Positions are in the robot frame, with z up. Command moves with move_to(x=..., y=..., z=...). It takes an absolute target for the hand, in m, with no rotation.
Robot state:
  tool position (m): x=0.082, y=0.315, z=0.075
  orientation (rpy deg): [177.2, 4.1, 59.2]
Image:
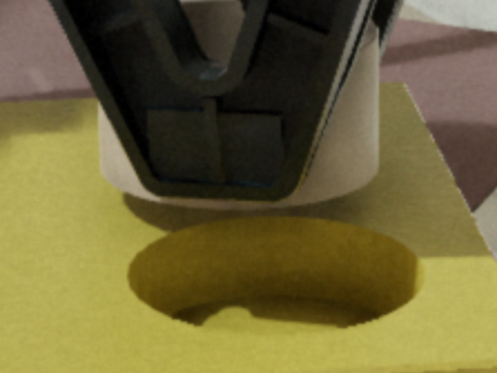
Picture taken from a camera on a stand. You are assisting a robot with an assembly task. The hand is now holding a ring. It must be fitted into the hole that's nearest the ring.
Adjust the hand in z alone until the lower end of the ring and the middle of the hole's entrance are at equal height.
move_to(x=0.082, y=0.315, z=0.072)
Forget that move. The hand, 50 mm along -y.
move_to(x=0.082, y=0.265, z=0.075)
